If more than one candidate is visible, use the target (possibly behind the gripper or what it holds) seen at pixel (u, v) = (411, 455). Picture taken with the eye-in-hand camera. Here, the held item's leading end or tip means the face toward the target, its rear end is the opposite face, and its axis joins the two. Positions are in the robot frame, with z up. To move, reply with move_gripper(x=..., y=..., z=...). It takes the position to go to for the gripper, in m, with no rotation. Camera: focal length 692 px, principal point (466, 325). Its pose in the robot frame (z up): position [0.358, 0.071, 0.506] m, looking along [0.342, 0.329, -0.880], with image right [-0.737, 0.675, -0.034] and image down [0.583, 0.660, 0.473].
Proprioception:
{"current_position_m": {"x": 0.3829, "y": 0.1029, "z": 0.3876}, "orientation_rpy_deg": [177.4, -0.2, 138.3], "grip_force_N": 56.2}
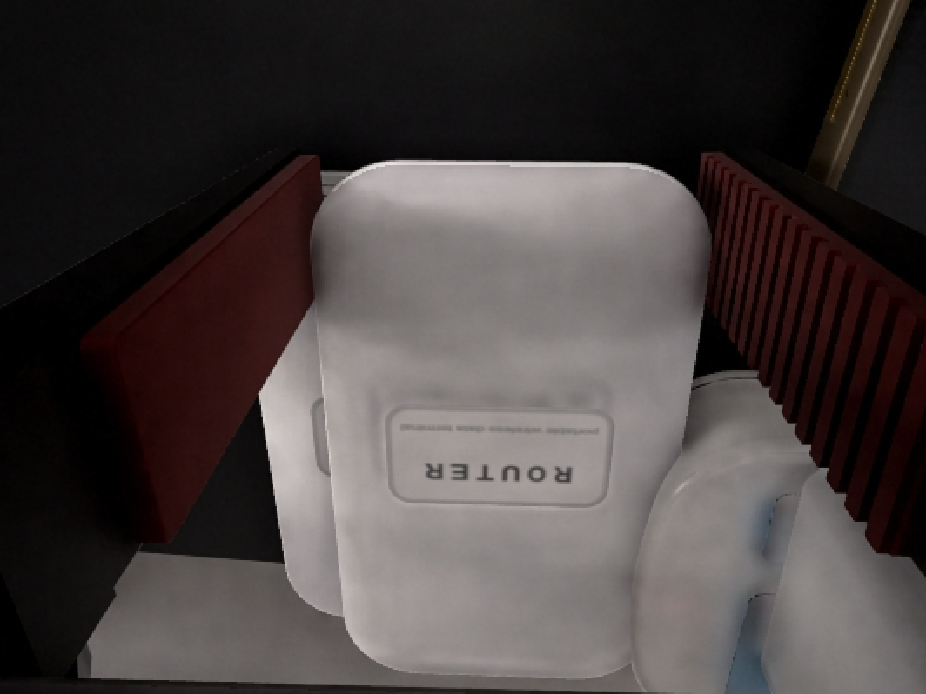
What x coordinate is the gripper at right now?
0.3829
